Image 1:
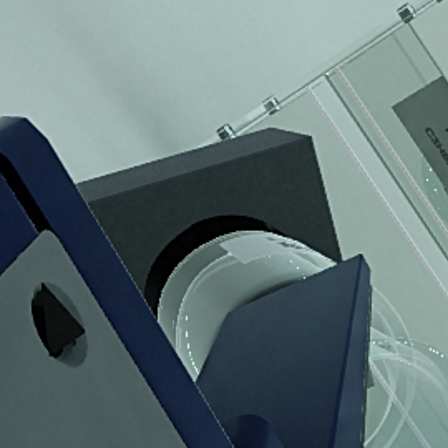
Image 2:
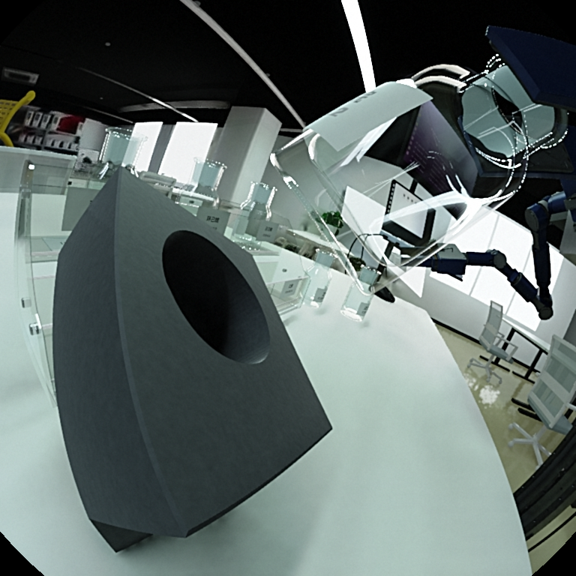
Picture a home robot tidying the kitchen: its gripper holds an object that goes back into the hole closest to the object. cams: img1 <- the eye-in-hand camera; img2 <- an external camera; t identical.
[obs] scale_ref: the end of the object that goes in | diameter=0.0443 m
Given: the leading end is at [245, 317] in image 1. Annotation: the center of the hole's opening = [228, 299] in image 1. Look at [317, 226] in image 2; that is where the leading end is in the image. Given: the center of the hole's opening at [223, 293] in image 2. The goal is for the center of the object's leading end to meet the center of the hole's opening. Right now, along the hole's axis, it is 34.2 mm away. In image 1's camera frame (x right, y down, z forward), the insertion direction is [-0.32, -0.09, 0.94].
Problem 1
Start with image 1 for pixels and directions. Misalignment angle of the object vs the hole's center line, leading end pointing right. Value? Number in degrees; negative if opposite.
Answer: 0
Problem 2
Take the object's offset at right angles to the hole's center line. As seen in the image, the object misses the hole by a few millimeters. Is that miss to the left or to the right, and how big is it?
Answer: To the left, 3.5 mm
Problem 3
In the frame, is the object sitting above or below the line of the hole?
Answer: Above
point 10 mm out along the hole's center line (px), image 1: [237, 307]
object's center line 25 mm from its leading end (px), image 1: [272, 344]
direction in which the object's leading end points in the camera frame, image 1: [-0.32, -0.09, 0.94]
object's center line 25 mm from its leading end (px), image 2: [396, 175]
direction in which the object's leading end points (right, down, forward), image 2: [-0.82, 0.53, 0.23]
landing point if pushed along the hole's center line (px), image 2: [216, 296]
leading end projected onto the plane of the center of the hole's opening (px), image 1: [216, 287]
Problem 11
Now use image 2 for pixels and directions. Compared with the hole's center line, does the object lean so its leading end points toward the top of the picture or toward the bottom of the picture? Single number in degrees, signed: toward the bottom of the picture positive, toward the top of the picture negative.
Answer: 0
